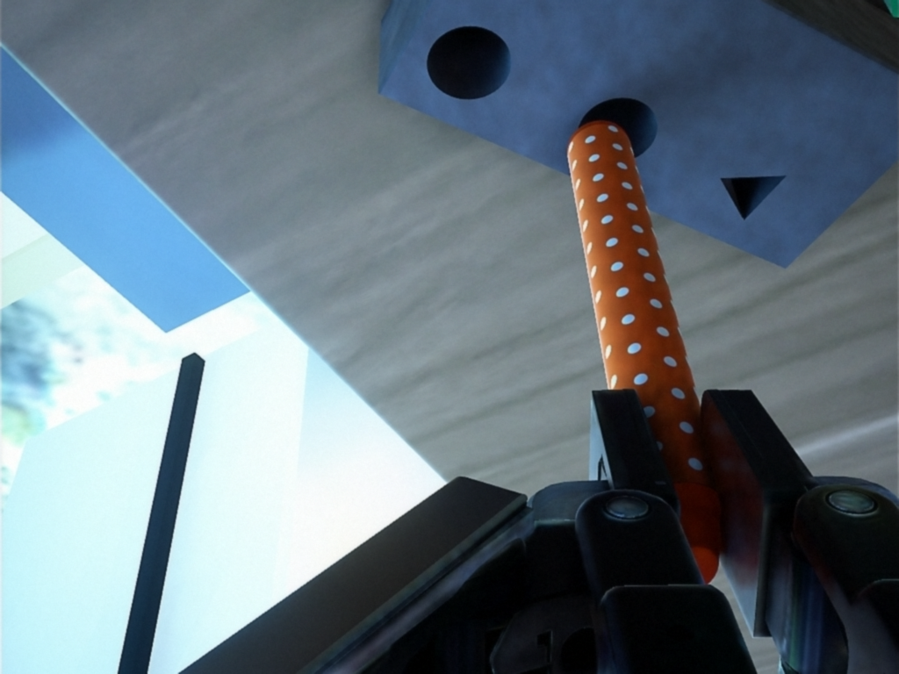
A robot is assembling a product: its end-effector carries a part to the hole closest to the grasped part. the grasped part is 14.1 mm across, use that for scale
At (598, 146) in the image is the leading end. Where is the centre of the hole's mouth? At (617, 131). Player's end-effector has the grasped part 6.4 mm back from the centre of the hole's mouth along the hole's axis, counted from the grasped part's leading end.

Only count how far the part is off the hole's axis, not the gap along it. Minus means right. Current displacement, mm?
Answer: 4.9 mm
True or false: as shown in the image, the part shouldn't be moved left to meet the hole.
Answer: True
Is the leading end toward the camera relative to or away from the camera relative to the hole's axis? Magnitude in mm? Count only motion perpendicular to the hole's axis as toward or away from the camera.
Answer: toward, 1.9 mm
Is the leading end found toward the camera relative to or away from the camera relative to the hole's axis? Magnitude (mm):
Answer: toward, 1.9 mm
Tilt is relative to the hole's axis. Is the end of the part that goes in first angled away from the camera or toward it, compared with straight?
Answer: away
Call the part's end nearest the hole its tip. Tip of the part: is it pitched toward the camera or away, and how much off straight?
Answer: Away, 6°
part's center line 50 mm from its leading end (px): (627, 283)
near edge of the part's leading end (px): (592, 120)
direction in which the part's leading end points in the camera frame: [-0.01, -0.65, 0.76]
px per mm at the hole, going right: 4.5
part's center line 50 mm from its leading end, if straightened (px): (627, 305)
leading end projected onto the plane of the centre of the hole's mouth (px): (594, 129)
